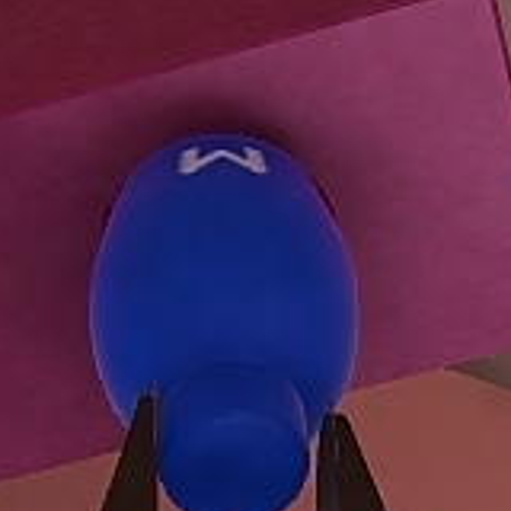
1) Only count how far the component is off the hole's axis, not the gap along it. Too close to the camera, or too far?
Too close.
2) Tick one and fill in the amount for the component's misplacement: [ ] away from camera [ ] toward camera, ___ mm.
Toward camera, 5 mm
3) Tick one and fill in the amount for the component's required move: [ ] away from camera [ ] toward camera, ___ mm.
Away from camera, 5 mm
